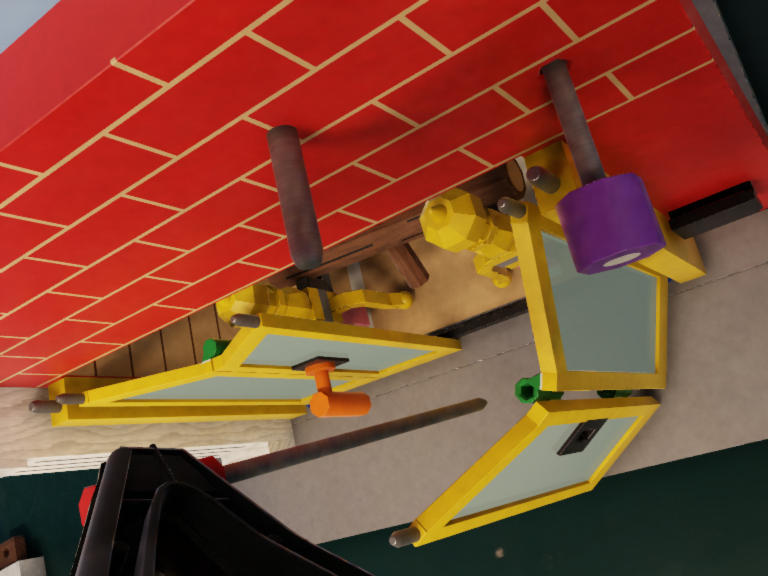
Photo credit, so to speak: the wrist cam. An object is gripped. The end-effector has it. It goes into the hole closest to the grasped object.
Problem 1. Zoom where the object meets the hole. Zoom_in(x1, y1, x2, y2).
zoom_in(430, 320, 590, 480)
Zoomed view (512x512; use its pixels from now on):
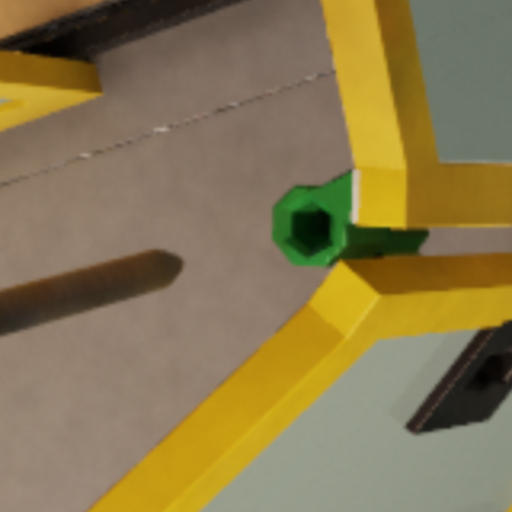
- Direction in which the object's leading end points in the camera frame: [0.60, -0.02, 0.80]

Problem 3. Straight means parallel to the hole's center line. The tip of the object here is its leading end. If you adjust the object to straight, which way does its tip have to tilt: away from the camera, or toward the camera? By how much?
Away from the camera, 3 degrees
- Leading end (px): (177, 263)

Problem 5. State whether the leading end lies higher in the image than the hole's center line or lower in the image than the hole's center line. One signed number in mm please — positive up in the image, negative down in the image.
-3.9

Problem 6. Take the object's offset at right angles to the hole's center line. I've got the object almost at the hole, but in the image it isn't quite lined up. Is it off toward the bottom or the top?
bottom

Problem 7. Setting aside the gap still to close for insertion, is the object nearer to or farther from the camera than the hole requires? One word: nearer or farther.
farther

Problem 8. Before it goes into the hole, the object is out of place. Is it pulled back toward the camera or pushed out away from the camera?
Pushed out
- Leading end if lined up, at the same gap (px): (202, 224)
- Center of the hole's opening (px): (308, 225)
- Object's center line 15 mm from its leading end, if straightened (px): (105, 264)
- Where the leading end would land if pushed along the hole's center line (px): (284, 262)

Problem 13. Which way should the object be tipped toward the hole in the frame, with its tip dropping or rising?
dropping

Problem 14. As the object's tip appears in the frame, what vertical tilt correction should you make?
Tip tilted down
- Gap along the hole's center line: 25.5 mm
